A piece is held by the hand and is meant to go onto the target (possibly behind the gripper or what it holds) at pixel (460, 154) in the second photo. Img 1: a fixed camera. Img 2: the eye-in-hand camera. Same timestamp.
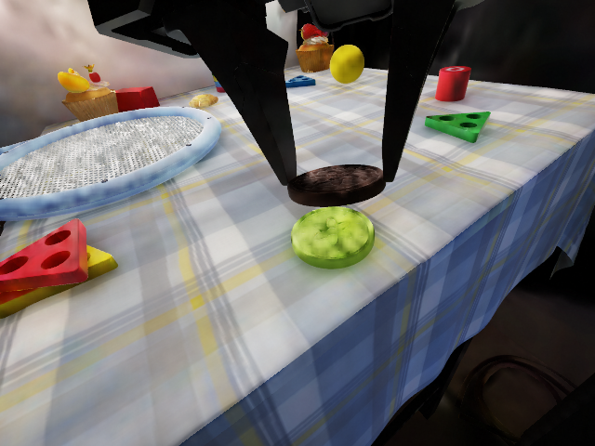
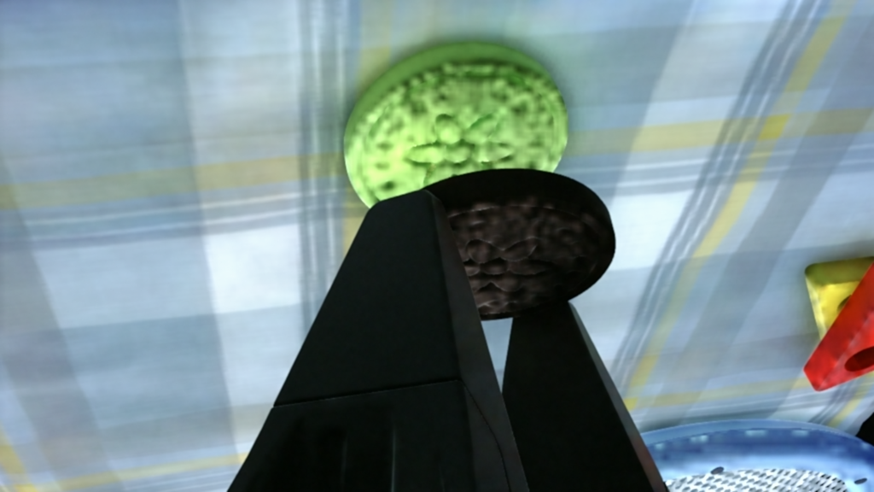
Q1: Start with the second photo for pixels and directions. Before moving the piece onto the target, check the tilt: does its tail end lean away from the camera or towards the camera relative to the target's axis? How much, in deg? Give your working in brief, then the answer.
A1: Leading end at [491, 237]
10 mm back along its center line: [500, 289]
If it were straight, that would be at [506, 282]
The difference has a component of 6.8 px away from the camera
At about 3.69 px/mm, that's 6.8 / 3.69 = 1.8 mm
Its tail end leans asin(1.8 / 10) = 10° that way, so its leading end points towards the camera
Answer: 10° away
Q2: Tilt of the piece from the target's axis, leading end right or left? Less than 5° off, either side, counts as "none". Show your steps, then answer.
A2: Leading end at [491, 237]
10 mm back along its center line: [500, 289]
If it were straight, that would be at [506, 282]
The difference has a component of 7.7 px left
At about 6.12 px/mm, that's 7.7 / 6.12 = 1.3 mm
Its tail end leans asin(1.3 / 10) = 7° that way, so its leading end points right
Answer: Right
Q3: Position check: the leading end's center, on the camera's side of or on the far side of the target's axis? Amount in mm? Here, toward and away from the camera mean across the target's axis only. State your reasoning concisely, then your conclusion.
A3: The second photo: leading end at [491, 237], target at [460, 154]
The first photo: leading end at [335, 190], target at [331, 229]
Let g be the gap along the axis, d the offset away from the second photo's camera, and s the offset to the right in the second photo
s ≈ 0.7 mm
In the second photo it looks 15.1 mm out along the axis: 0.69 g + 0.73 d = 15.1
In the first photo it looks 2.6 mm across the axis (right is positive): -0.82 d - 0.58 s = 2.6
Solving: g = 25.8 mm, d = -3.7 mm
Answer: 3.7 mm to the camera's side
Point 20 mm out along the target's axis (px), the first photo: [330, 198]
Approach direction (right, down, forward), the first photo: [0.11, 0.78, 0.61]
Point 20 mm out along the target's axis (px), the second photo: [484, 228]
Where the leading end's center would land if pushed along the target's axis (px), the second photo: [459, 139]
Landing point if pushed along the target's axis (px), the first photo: [337, 233]
